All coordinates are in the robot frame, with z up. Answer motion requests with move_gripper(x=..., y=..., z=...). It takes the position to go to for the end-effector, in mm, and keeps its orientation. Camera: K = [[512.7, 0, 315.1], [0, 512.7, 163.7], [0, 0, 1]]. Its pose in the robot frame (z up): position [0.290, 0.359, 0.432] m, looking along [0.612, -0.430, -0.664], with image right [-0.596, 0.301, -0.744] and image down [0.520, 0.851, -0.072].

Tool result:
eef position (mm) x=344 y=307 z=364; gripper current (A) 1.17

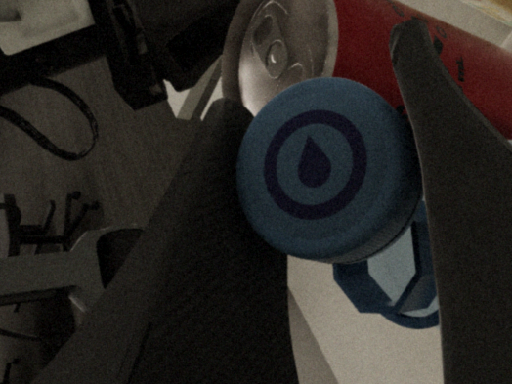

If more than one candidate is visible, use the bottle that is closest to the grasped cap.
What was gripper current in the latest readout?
1.17 A
